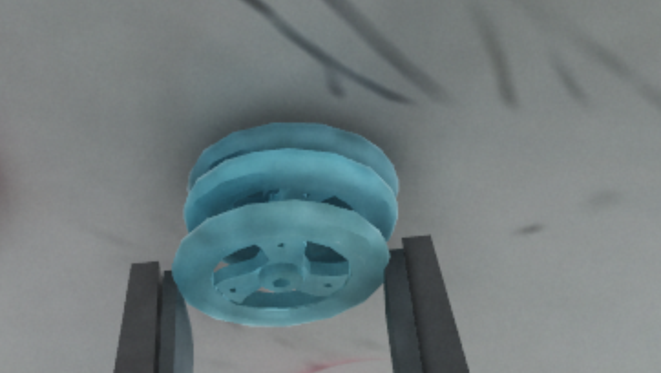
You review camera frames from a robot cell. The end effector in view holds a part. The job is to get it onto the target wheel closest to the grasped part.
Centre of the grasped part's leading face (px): [279, 252]
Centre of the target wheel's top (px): [289, 231]
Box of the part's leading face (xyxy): [173, 193, 384, 302]
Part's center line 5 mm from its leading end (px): [281, 283]
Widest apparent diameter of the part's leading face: 211 px
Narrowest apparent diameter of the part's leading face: 108 px
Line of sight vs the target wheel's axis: 60°
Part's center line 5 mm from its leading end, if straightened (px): [279, 283]
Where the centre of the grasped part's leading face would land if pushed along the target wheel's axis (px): [279, 233]

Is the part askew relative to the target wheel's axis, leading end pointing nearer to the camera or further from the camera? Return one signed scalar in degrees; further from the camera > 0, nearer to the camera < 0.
1

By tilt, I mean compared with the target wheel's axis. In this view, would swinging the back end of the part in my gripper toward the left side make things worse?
No

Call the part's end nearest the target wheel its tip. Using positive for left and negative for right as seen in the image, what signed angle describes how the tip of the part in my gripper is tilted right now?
4°
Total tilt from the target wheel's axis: 4°
